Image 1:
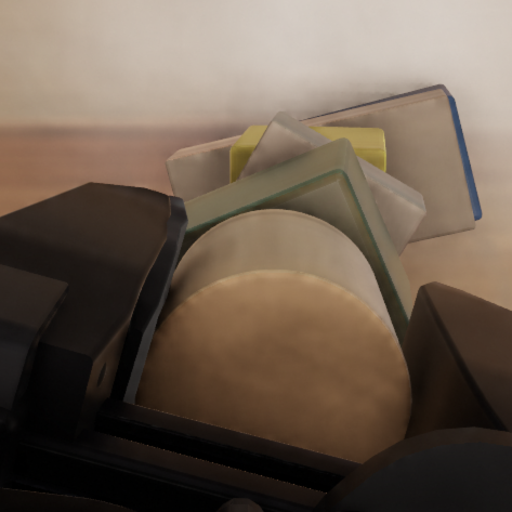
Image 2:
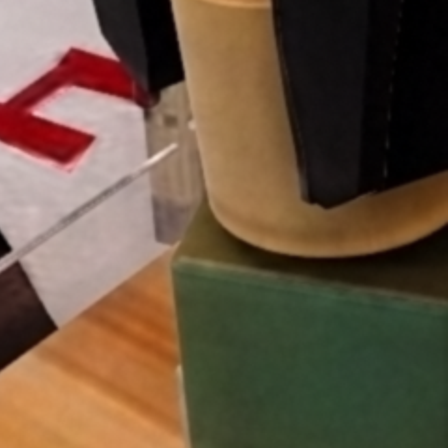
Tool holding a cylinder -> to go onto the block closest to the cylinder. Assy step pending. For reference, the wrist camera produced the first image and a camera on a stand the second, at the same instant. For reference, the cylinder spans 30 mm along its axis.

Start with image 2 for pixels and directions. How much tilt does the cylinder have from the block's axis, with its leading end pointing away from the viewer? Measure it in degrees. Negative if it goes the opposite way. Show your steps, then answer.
If it were straight, the cylinder would be seen about 55° from end-on
It's seen about 58° from end-on
Its back end leans 58 - 55 = 3° away from the viewer, so its leading end points toward the viewer
Answer: -3
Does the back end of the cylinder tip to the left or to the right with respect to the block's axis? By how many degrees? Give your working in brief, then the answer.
Leading end at (338, 187)
10 mm back along its center line: (326, 110)
If it were straight, that would be at (334, 111)
The difference has a component of 8.0 px to the left
At about 9.75 px/mm, that's 8.0 / 9.75 = 0.8 mm
Its back end leans asin(0.8 / 10) = 5° that way, so its leading end points to the right
Answer: 5 deg left
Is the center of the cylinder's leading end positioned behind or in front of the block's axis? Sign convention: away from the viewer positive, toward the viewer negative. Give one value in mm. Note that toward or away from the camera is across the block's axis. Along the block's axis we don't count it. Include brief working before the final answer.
Image 2: leading end at (338, 187), block at (335, 210)
Image 1: leading end at (273, 313), block at (277, 303)
Let g be the gap along the axis, d the offset away from image 2's camera, and s the offset to the right in image 2
s ≈ 0.4 mm
In image 2 it looks 2.5 mm out along the axis: 0.81 g + 0.59 d = 2.5
In image 1 it looks -0.1 mm across the axis (right is positive): 0.81 d - 0.59 s = -0.1
Solving: g = 3.0 mm, d = 0.2 mm
Answer: +0.2
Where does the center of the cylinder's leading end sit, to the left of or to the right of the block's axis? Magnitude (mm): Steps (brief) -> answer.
Leading end at (338, 187), block at (335, 210)
Gap along the axis ≈ 3.0 mm
Pushed straight on, it lands at (339, 209)
Its miss has a component of 3.6 px to the right
Scale that way ≈ 9.48 px/mm
Offset = 3.6 / 9.48 = 0.4 mm
Answer: 0.4 mm right
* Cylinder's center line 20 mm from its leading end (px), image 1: (273, 368)
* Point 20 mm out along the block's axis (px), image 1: (261, 357)
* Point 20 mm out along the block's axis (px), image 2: (327, 57)
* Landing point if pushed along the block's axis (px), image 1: (276, 306)
